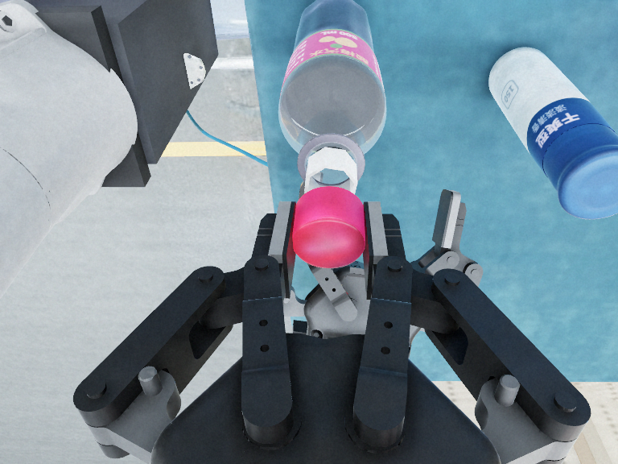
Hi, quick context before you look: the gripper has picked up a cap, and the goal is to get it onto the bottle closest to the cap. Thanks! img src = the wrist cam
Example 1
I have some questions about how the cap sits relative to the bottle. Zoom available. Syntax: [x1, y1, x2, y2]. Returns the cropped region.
[250, 150, 400, 300]
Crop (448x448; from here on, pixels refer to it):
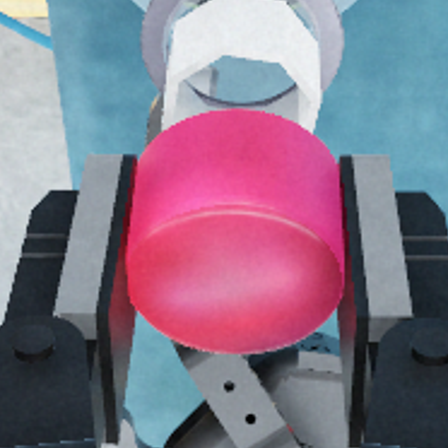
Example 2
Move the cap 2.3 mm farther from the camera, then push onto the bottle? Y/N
No. That move goes the wrong way. Tilt the cap's tail end 5 degrees closer to the camera, pivoting on its leading end. Move the cap 2.3 mm closer to the camera. Then guide it straight on.
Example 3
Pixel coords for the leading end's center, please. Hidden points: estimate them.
(237, 190)
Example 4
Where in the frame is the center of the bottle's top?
(240, 114)
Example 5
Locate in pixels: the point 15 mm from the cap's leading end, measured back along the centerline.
(234, 265)
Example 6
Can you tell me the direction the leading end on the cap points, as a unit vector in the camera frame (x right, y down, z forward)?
[0.06, -0.70, 0.71]
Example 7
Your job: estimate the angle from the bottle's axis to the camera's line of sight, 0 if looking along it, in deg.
34 degrees
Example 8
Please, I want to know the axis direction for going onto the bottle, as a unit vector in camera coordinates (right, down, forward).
[0.05, -0.64, 0.77]
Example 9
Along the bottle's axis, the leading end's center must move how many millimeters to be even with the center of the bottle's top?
15.9 mm
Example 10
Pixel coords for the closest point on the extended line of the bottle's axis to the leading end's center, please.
(238, 178)
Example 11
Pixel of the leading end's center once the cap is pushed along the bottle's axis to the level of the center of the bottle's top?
(239, 126)
